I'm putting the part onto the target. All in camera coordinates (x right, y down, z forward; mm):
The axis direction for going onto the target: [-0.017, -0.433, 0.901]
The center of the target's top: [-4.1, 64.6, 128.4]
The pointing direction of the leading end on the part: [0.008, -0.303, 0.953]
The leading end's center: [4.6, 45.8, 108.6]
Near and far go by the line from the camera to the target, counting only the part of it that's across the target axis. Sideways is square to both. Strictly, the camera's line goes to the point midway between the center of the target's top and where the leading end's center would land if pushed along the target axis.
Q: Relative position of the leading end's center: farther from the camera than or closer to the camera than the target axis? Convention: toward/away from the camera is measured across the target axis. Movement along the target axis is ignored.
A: Closer
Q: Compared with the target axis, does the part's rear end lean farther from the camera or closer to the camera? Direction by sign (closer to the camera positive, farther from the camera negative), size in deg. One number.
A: +8
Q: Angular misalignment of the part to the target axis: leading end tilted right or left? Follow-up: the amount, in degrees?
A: Right, 1°
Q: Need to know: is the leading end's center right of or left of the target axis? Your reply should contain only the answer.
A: Right
